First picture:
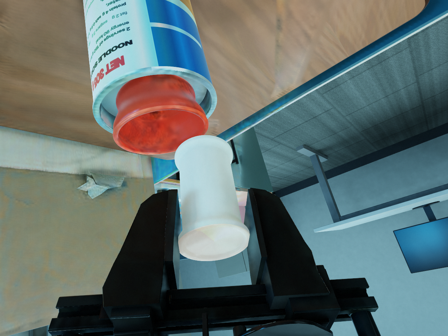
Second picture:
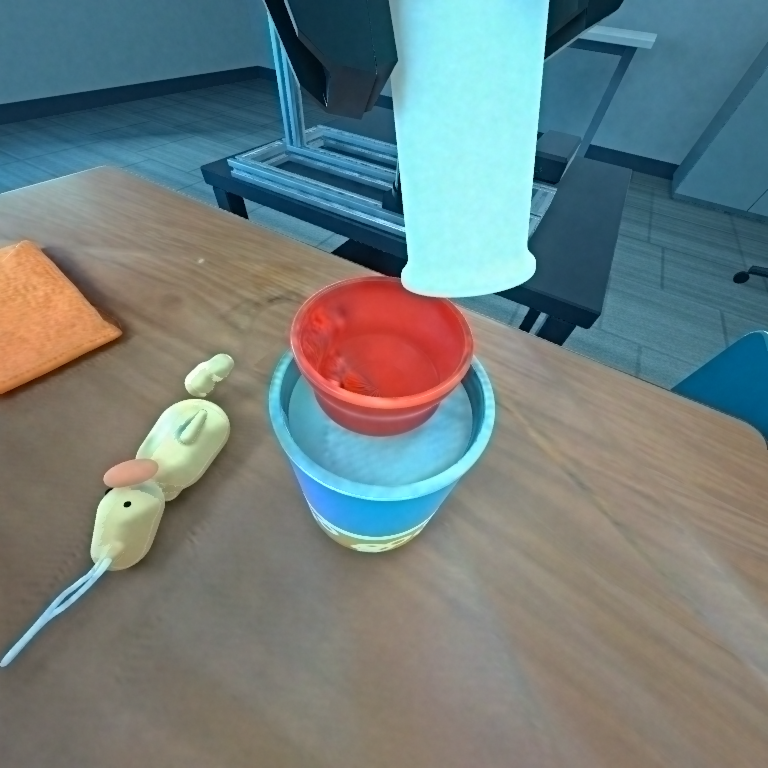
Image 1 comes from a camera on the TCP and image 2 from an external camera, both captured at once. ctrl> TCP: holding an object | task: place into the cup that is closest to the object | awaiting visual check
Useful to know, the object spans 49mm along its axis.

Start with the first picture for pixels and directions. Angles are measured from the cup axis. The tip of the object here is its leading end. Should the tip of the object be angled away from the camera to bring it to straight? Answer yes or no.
no
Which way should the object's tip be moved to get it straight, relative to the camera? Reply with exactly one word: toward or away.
toward
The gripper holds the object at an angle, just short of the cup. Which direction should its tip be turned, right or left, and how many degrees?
Left, 6 degrees
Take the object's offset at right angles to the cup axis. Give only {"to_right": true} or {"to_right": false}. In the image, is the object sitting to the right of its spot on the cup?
{"to_right": true}
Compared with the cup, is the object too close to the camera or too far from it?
Too far
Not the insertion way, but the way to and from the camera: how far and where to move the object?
3.0 mm closer to the camera
